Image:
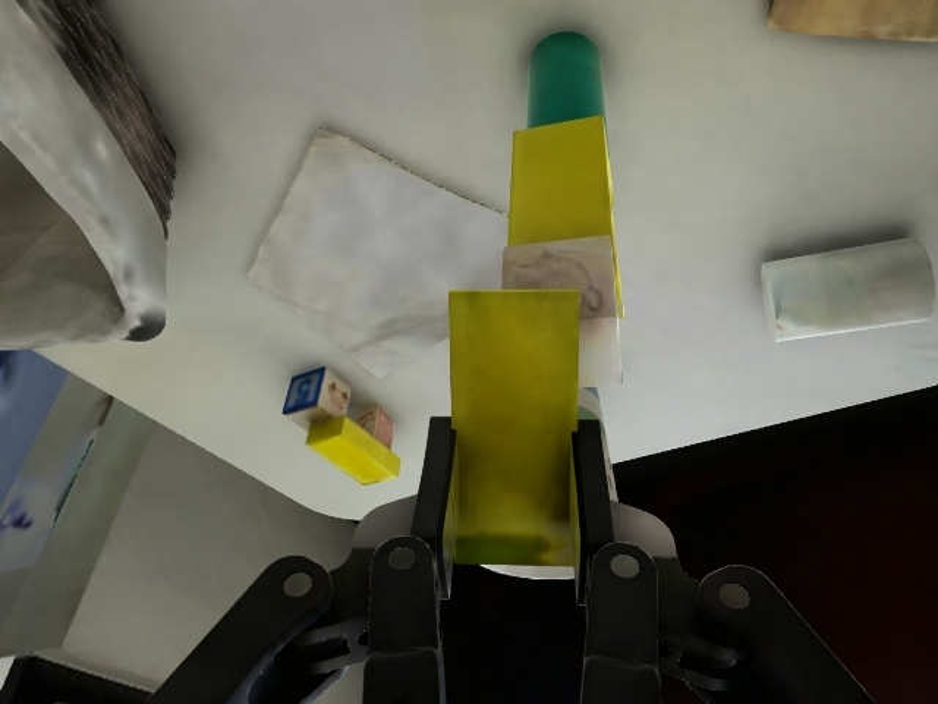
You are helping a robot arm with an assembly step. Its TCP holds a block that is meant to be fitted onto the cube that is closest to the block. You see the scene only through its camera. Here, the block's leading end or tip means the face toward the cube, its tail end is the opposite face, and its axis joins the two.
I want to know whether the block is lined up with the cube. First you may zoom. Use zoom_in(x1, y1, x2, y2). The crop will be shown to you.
zoom_in(280, 230, 700, 650)
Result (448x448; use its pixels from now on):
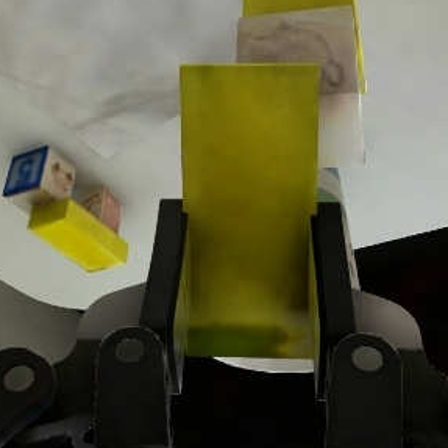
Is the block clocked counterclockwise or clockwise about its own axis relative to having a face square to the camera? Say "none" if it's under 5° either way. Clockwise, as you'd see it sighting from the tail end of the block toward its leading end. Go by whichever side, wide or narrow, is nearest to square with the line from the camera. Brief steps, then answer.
Across its leading end, its midline runs from (188, 172) to (313, 173)
Square to the camera, that would run from (188, 171) to (313, 174)
So it's rolled about 2° counterclockwise
Final answer: none
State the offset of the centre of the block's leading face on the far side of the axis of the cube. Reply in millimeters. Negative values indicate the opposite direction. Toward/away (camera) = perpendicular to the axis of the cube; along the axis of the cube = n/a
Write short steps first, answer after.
Leading end at (250, 172), cube at (302, 136)
Gap along the axis ≈ 9.8 mm
Pushed straight on, it lands at (251, 139)
Its miss has a component of 3.7 px away from the camera
Scale that way ≈ 2.54 px/mm
Offset = 3.7 / 2.54 = 1.5 mm
Final answer: +1.5
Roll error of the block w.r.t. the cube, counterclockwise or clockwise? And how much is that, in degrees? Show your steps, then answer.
Across its leading end, its midline runs from (188, 172) to (313, 173)
Matched to the cube, that would run from (189, 179) to (313, 165)
So it's rolled about 9° clockwise
Final answer: clockwise, 9°
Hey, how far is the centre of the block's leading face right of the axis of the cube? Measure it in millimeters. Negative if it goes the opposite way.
-12.1
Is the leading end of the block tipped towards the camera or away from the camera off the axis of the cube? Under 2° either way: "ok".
away
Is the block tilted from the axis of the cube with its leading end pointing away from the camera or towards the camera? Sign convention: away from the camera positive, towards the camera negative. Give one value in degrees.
+14
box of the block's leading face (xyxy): [179, 63, 319, 262]
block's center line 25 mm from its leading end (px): (248, 252)
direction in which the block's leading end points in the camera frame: [0.07, -0.61, 0.79]
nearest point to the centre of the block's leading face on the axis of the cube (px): (302, 169)
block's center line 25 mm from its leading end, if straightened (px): (247, 269)
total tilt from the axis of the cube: 14°
